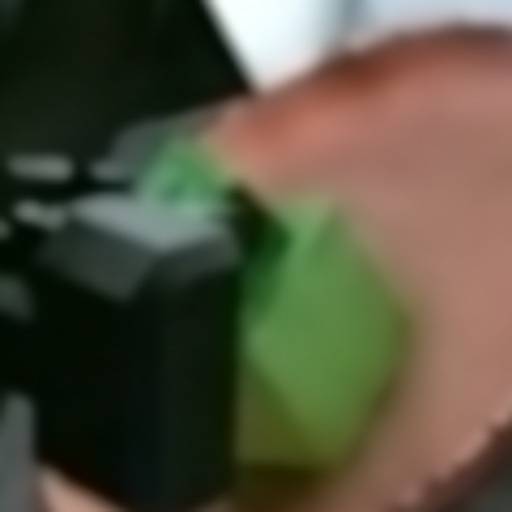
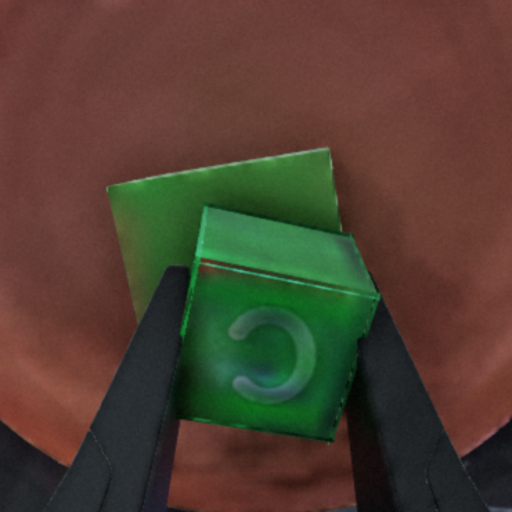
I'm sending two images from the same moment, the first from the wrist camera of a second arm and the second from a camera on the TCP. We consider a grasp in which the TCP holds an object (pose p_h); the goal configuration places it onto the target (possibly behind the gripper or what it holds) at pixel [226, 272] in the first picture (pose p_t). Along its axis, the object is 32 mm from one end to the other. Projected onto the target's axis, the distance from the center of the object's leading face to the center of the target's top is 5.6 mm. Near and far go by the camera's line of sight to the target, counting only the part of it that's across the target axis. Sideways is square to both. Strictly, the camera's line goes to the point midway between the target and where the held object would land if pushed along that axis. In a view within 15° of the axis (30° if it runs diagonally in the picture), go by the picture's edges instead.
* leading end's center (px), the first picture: [230, 262]
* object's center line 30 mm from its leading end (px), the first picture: [170, 205]
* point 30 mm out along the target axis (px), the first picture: [170, 198]
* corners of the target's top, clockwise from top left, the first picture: [206, 199], [334, 199], [249, 352], [122, 346]
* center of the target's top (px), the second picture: [237, 278]
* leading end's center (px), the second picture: [264, 285]
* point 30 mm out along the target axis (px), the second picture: [217, 316]
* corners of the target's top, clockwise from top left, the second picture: [103, 186], [329, 149], [361, 365], [153, 395]
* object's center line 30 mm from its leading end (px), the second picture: [269, 353]
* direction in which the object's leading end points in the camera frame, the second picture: [-0.09, -0.42, 0.90]
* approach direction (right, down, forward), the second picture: [0.02, -0.26, 0.97]
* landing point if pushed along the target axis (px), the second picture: [266, 279]
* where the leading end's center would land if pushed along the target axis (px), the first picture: [241, 276]
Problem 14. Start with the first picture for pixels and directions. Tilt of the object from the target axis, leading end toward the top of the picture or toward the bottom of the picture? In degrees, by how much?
up, 6.4 degrees
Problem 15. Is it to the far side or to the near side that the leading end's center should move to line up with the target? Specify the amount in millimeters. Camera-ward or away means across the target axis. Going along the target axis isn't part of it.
far side, 6.1 mm
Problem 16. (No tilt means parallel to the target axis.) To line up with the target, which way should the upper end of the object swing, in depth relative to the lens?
Away from the lens
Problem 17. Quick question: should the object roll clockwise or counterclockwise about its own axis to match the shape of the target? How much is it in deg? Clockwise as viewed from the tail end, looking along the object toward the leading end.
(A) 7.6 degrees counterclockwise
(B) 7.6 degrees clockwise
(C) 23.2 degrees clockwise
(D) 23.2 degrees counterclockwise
D
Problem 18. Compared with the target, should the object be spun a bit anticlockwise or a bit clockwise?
anticlockwise
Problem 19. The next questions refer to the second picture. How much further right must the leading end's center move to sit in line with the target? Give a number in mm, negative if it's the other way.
-6.6
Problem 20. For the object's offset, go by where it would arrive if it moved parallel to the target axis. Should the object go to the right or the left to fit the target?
It should go to the left.
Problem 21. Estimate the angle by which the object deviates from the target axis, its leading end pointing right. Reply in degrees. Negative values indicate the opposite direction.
-6.1
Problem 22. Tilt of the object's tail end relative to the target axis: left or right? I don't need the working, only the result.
right
